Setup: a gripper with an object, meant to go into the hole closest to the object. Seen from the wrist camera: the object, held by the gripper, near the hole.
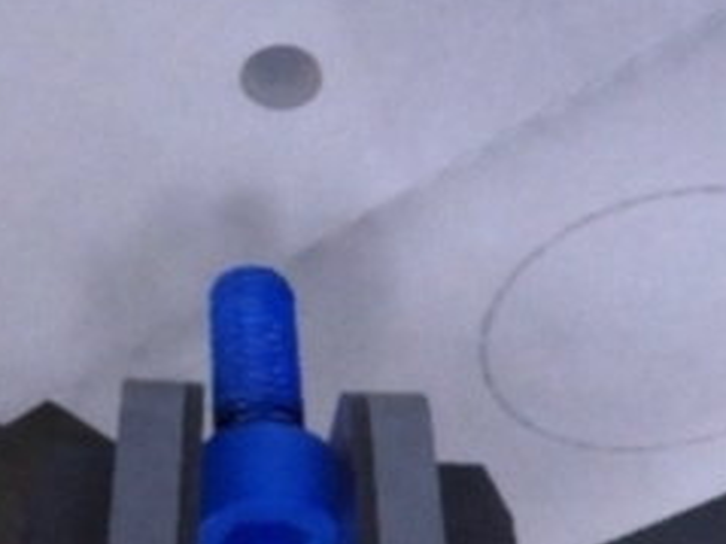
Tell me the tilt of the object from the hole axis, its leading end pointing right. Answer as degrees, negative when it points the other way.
-3.7
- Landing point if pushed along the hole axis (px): [255, 119]
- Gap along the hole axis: 27 mm
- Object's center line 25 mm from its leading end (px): [265, 509]
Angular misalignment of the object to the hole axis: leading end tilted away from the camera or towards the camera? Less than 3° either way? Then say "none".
none
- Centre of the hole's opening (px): [281, 79]
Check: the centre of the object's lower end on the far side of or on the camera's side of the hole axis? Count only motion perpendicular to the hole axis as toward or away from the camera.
Far side
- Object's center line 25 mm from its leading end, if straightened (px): [247, 507]
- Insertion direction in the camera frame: [0.00, -0.77, 0.64]
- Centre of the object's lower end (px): [251, 293]
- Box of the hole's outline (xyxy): [241, 46, 321, 110]
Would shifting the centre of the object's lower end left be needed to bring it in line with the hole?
No
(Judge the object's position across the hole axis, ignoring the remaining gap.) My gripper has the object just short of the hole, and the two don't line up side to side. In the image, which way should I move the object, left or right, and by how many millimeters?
Right, 3 mm
